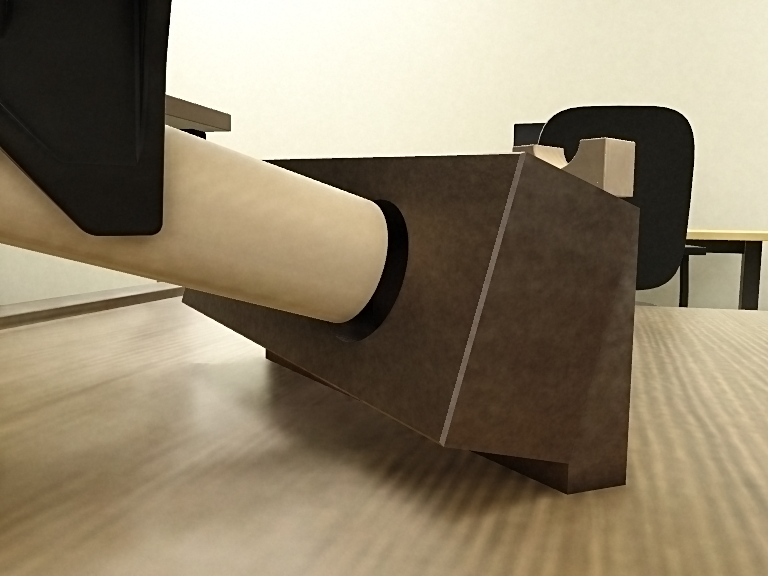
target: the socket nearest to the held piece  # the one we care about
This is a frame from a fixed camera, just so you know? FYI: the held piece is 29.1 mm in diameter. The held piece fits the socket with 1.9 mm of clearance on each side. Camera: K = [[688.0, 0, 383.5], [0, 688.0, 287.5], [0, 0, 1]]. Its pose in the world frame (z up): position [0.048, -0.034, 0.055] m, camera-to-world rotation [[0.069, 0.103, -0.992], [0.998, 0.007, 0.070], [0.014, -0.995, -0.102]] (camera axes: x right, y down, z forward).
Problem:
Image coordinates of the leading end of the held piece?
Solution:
(349, 261)

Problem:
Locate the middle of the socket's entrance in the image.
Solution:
(362, 270)

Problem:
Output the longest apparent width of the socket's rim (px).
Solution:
147

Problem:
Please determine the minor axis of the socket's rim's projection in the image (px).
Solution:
77

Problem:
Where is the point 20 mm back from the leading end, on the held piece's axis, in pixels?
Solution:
(272, 237)

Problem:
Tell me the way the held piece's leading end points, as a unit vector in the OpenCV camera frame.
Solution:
[0.79, 0.23, 0.56]

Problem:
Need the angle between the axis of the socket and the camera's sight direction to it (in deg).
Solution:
58

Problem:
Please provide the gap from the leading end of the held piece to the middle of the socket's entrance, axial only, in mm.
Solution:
0.9

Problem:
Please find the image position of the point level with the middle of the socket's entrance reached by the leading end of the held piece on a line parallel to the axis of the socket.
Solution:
(352, 262)

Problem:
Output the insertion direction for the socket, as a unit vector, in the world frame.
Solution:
[-0.48, 0.84, -0.27]

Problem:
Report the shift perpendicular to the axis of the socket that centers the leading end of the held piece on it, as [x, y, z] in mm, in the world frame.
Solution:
[4.4, 2.0, -1.5]

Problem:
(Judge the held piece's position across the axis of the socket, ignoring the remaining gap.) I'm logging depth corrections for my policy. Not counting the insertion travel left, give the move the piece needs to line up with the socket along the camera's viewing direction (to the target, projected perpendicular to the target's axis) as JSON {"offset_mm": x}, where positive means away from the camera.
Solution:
{"offset_mm": -5.0}

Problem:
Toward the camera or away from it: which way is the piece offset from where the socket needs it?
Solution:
Away

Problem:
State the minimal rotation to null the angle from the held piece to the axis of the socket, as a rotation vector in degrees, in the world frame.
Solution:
[0, 0, 0]

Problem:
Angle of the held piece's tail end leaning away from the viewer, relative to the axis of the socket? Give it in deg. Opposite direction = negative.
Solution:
0

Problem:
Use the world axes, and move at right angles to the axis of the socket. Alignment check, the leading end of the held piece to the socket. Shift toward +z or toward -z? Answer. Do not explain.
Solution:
-z

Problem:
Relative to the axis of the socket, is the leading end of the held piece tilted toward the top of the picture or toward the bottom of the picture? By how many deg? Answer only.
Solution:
0°
